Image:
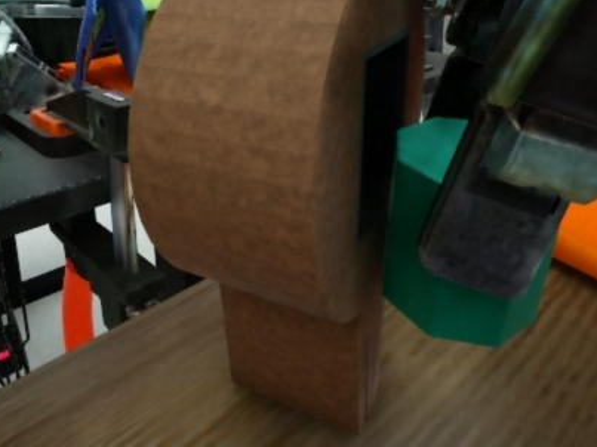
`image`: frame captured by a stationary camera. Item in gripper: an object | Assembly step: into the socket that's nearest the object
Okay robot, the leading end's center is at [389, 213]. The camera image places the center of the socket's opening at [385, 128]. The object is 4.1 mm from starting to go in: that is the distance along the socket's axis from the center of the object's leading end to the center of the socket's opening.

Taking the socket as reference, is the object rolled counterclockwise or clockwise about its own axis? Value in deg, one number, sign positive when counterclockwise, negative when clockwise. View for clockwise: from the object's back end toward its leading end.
7
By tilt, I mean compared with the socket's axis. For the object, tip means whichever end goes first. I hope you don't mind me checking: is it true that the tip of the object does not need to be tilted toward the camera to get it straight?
Yes
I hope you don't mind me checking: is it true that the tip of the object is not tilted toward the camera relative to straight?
No
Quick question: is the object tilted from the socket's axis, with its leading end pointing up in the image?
no
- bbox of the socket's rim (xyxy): [358, 34, 409, 241]
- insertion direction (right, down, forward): [-0.89, -0.11, 0.45]
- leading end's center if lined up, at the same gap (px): [401, 131]
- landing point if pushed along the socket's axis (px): [373, 210]
